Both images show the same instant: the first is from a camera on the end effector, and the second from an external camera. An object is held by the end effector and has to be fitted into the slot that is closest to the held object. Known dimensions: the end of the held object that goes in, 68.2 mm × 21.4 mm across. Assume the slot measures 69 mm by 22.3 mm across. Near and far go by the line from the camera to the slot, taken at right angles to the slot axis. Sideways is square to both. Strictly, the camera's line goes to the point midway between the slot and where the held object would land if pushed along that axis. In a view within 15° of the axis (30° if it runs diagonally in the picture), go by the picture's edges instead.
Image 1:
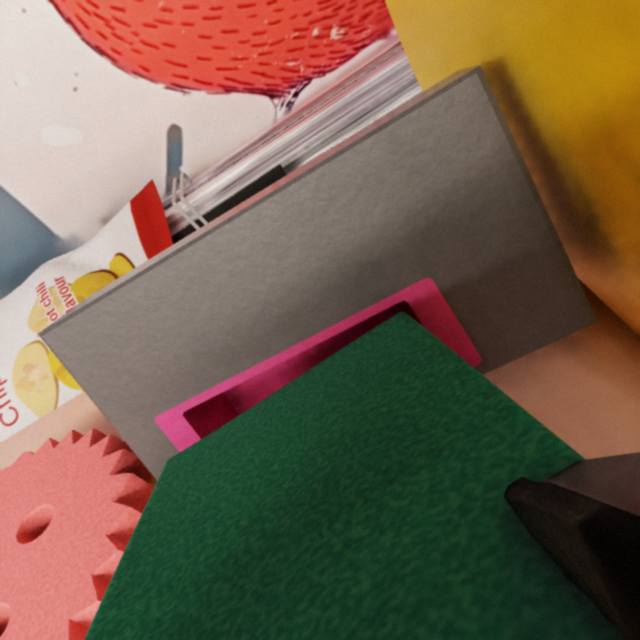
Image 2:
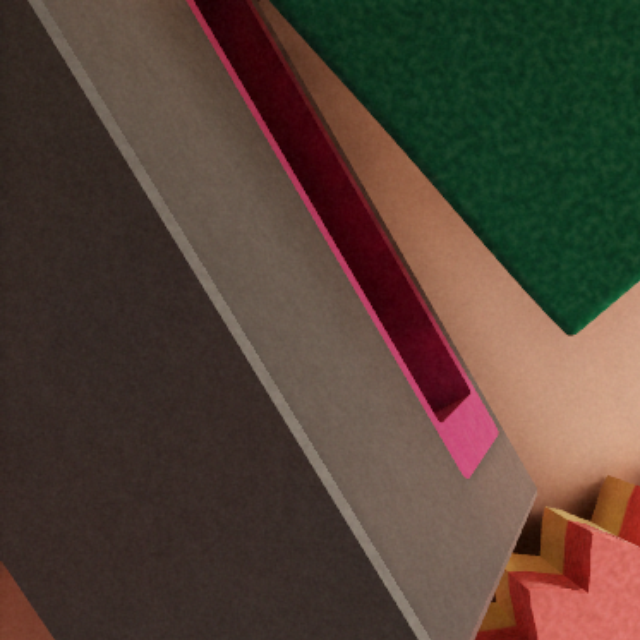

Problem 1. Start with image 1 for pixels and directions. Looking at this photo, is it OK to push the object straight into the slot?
No. Swing the object's back end 6 degrees to the left and 12 degrees further from the camera, pivoting on its leading end. Turn it 2 degrees clockwise, as seen from its back end. Move the object 0.7 mm to the left. Then push it straight in.
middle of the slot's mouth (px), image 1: [310, 391]
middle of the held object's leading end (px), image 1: [309, 417]
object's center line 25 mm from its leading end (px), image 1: [314, 464]
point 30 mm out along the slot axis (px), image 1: [298, 460]
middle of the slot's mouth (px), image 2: [333, 192]
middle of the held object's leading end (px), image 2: [413, 140]
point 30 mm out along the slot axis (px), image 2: [521, 86]
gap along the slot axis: 13.3 mm
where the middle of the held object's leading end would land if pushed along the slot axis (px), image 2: [330, 187]
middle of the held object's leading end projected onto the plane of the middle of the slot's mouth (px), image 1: [313, 390]

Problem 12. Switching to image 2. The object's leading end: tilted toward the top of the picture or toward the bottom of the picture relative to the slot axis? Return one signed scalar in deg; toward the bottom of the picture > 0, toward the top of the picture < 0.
13

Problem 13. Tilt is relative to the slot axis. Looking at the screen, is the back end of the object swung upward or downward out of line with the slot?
upward
